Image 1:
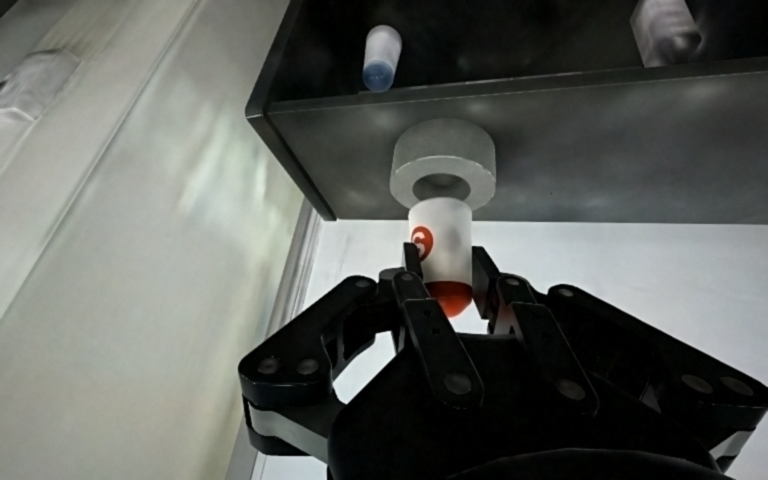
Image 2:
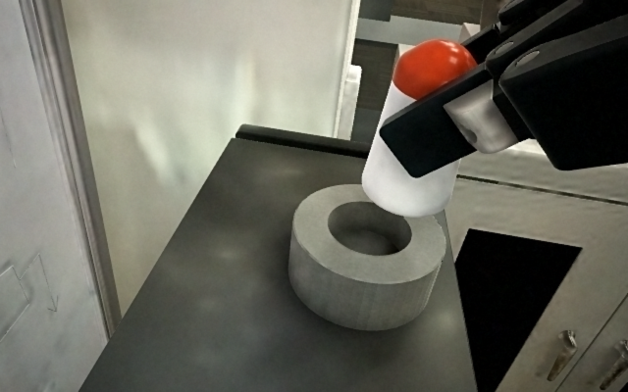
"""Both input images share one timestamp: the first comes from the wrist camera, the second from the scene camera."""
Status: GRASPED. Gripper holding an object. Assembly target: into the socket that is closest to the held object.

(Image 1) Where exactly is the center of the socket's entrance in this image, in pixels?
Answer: (440, 190)

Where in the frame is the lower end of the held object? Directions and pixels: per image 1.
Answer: (439, 212)

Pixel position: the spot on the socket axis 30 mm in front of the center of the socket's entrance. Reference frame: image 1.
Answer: (438, 233)

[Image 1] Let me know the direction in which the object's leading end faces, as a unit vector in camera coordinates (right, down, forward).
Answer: [0.03, -0.90, 0.43]

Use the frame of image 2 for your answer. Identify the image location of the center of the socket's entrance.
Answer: (369, 226)

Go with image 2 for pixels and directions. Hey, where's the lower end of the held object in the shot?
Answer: (405, 189)

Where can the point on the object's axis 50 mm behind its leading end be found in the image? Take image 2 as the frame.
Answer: (438, 73)

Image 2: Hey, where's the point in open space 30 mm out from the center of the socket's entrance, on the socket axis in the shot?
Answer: (382, 167)

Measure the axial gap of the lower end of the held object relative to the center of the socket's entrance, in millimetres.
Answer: 22 mm

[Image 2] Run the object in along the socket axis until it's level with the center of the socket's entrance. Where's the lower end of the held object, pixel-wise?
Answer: (393, 231)

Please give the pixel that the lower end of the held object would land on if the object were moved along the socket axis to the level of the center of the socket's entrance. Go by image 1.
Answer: (441, 181)

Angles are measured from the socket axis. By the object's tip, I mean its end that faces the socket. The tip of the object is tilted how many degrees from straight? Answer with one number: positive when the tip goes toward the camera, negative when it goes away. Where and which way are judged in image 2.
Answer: -5°

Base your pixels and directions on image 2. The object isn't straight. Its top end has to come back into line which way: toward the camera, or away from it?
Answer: away

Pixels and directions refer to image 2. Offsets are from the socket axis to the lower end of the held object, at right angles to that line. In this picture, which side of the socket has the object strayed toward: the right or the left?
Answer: It has strayed toward the right.

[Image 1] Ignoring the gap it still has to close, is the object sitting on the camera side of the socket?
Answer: Yes

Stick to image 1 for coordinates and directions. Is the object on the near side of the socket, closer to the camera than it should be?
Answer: Yes
